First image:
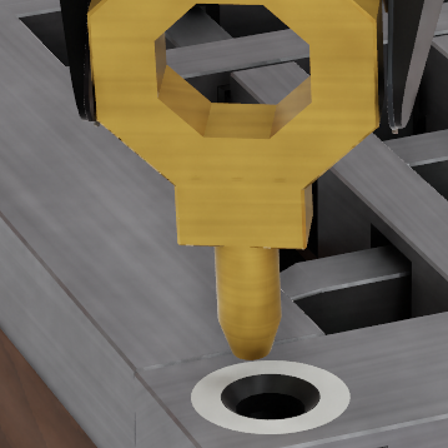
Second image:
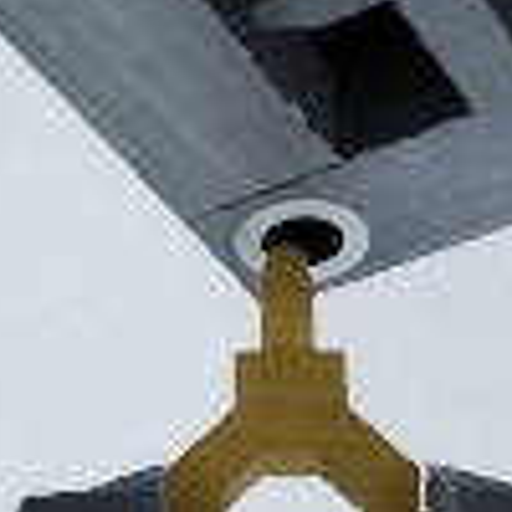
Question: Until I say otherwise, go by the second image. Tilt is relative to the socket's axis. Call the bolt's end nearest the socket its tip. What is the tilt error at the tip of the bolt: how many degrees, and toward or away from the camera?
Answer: 7.7° toward the camera
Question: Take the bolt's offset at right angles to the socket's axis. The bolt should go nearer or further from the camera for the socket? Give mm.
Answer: Further, 2.8 mm.
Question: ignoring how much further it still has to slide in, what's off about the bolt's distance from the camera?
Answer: it's too close
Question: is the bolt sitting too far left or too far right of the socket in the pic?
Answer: too far left
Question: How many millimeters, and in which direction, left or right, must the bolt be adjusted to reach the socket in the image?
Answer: 2.0 mm, right
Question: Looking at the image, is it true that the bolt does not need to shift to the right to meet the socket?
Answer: No
